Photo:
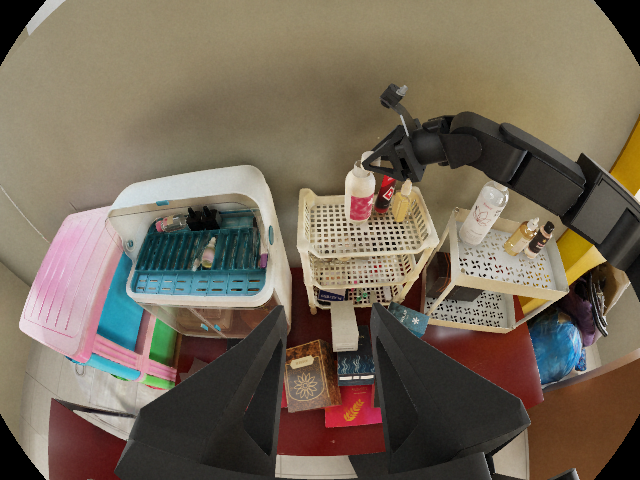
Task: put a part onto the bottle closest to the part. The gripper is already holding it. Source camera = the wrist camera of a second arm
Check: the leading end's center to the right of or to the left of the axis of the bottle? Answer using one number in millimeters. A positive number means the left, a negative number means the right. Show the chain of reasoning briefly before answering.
Leading end at [370, 166], bottle at [362, 164]
Gap along the axis ≈ 4.9 mm
Pushed straight on, it lands at [370, 168]
Its miss has a component of 8.4 px to the right
Scale that way ≈ 0.55 px/mm
Offset = 8.4 / 0.55 = 15.3 mm
Answer: -15.3
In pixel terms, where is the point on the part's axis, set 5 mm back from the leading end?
[370, 164]
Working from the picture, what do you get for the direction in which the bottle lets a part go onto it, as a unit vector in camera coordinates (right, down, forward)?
[0.03, 0.61, 0.79]
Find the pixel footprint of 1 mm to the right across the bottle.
0.6
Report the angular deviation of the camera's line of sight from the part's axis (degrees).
52
